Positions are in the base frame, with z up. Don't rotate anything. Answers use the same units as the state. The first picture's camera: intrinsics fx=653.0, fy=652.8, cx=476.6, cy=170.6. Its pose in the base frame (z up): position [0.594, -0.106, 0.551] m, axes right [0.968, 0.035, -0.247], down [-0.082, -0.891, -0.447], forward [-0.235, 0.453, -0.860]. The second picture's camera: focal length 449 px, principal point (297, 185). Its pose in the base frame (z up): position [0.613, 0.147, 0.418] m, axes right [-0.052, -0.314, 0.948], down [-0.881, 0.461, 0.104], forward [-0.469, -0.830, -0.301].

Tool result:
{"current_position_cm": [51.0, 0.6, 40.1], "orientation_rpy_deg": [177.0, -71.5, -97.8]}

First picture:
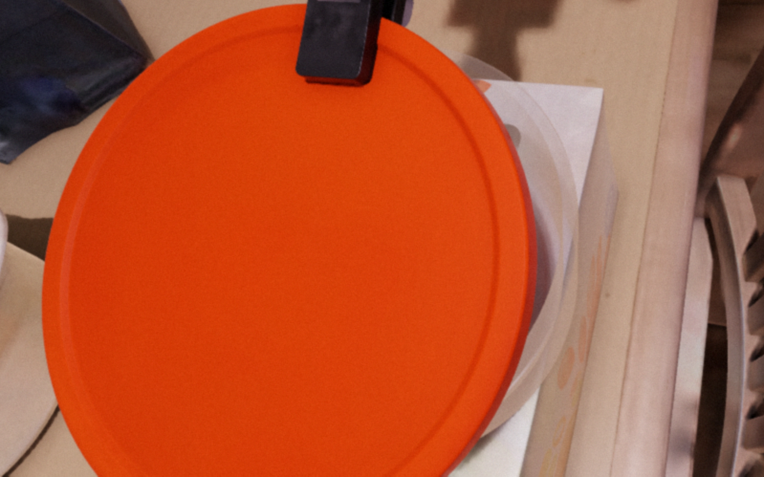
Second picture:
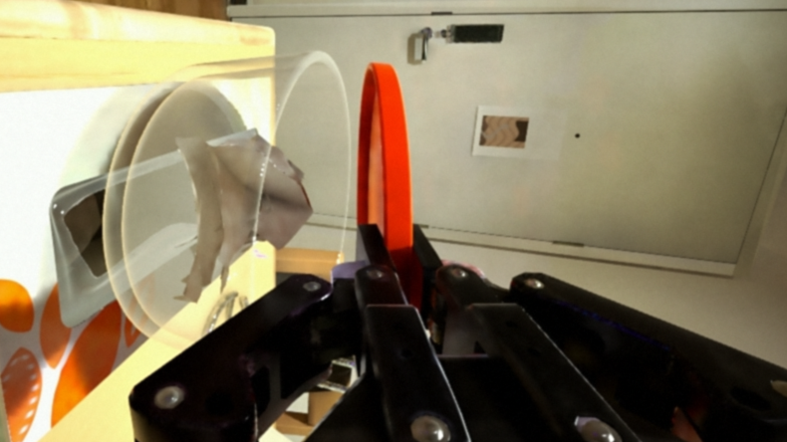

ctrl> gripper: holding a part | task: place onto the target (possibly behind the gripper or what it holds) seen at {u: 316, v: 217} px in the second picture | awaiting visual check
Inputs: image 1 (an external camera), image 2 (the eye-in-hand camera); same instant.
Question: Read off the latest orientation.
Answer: [177.0, -71.5, -97.8]
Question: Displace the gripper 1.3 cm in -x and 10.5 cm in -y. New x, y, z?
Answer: [49.7, -9.9, 40.1]
